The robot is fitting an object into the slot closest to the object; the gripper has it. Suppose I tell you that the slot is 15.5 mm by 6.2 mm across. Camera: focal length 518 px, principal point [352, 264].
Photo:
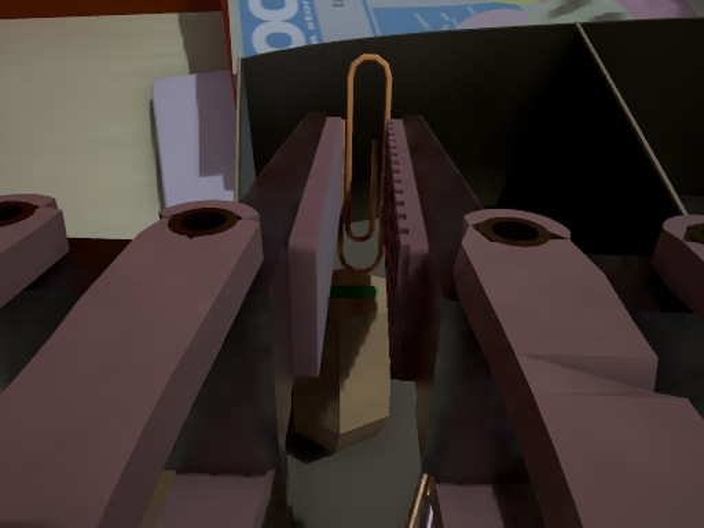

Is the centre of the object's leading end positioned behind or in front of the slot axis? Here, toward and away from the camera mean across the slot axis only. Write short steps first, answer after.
Leading end at [359, 273], slot at [342, 291]
Gap along the axis ≈ 3.3 mm
Pushed straight in, it lands at [359, 286]
Its miss has a component of 5.4 px away from the viewer
Scale that way ≈ 1.96 px/mm
Offset = 5.4 / 1.96 = 2.8 mm
Final answer: behind
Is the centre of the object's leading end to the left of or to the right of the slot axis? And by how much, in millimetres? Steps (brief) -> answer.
Leading end at [359, 273], slot at [342, 291]
Gap along the axis ≈ 3.3 mm
Pushed straight in, it lands at [359, 286]
Its miss has a component of 17.3 px to the right
Scale that way ≈ 4.31 px/mm
Offset = 17.3 / 4.31 = 4.0 mm
Final answer: right, 4.0 mm
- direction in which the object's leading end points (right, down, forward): [-0.02, 0.91, 0.41]
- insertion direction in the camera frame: [-0.01, 0.91, 0.41]
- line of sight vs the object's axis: 65 degrees
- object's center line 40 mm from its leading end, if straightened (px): [362, 92]
